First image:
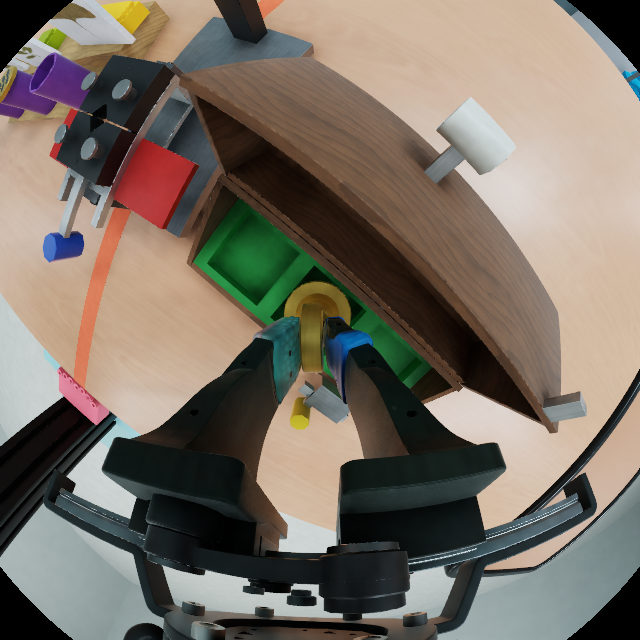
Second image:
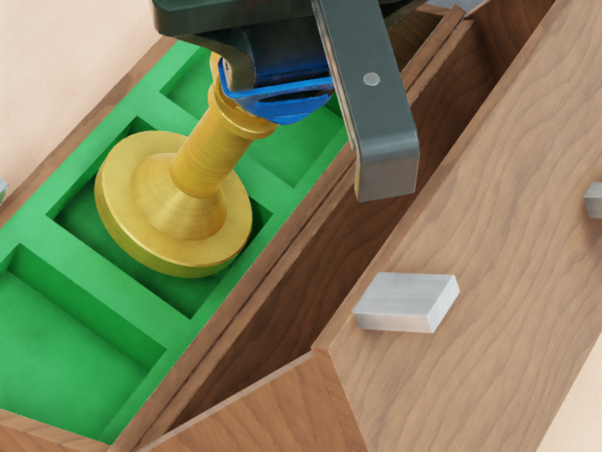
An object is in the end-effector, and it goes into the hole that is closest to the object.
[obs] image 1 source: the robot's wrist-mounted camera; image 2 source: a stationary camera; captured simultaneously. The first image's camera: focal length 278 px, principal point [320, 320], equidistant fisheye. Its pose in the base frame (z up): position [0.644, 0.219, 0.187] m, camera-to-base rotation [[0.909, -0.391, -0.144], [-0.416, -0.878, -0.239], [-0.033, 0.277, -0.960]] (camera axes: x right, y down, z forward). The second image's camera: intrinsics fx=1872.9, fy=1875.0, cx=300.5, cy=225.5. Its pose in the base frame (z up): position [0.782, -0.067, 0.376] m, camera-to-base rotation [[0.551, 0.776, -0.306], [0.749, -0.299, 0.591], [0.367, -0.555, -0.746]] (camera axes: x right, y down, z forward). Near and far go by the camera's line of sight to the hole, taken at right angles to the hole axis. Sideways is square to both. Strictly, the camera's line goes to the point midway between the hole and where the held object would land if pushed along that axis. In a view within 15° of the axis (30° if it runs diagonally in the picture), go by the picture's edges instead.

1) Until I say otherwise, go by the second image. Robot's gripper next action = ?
Tilt the object's tail end 4 degrees left and 2 degrees toward the camera, pivoting on its leading end. Then guide it straight in.
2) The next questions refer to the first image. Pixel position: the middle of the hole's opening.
[317, 314]
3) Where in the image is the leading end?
[317, 313]
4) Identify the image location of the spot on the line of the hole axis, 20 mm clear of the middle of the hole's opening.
[316, 323]
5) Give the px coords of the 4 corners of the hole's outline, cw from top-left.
[314, 264], [367, 311], [321, 359], [269, 317]
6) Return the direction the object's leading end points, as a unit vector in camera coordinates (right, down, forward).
[0.03, -0.19, 0.98]
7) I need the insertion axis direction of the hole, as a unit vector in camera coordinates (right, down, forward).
[0.03, -0.28, 0.96]
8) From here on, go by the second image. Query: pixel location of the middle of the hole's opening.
[162, 214]
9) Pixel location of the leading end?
[169, 209]
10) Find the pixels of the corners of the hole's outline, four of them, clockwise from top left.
[136, 114], [274, 213], [190, 321], [43, 214]
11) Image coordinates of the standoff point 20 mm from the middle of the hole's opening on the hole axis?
[188, 167]
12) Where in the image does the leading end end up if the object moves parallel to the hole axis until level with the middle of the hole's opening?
[167, 214]
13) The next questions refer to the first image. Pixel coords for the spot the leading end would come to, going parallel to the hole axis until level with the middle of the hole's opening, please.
[317, 312]
